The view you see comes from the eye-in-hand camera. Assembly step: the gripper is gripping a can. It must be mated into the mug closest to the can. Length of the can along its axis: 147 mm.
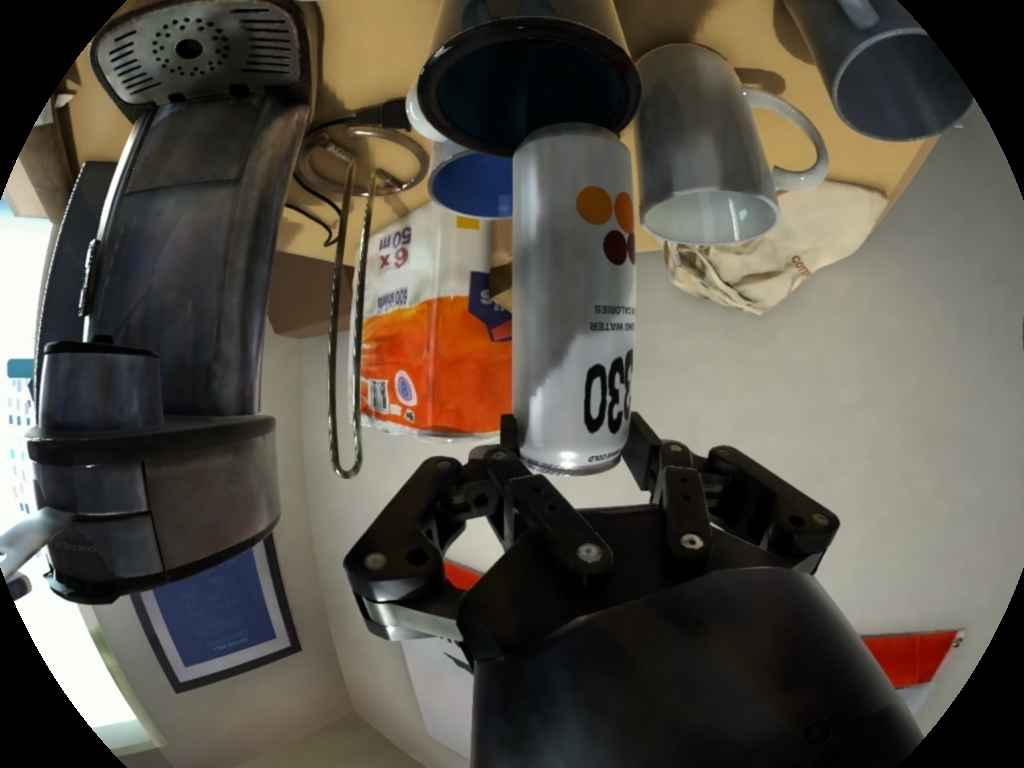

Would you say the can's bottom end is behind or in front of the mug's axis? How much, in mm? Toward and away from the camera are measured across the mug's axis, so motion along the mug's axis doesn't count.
Behind, 11.3 mm
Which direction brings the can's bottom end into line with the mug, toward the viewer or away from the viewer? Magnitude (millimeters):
Toward, 11.3 mm
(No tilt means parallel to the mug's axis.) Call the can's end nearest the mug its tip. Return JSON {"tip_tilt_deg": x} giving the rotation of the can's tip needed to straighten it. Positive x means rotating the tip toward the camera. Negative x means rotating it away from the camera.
{"tip_tilt_deg": -9}
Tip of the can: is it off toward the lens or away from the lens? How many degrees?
Toward the lens, 9°
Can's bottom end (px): (571, 144)
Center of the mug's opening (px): (528, 103)
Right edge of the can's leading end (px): (620, 146)
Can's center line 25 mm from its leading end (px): (573, 192)
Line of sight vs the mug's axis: 48°
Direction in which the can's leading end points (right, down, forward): [-0.01, -0.99, -0.16]
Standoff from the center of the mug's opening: 17.7 mm
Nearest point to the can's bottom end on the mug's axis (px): (528, 131)
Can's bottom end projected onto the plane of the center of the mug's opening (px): (569, 117)
